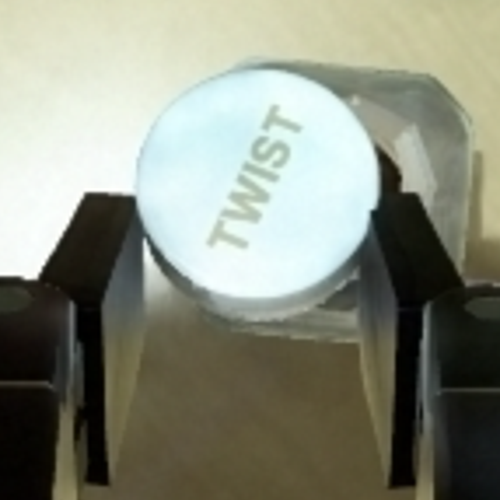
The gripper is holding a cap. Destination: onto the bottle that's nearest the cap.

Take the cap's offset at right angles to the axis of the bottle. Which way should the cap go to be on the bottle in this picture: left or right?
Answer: right
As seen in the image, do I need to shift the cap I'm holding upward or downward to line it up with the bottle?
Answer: upward
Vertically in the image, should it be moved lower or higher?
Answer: Higher
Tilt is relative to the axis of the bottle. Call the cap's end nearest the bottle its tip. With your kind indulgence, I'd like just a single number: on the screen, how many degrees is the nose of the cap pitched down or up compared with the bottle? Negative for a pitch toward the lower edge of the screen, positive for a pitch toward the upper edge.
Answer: -7°
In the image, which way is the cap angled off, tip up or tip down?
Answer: Tip down
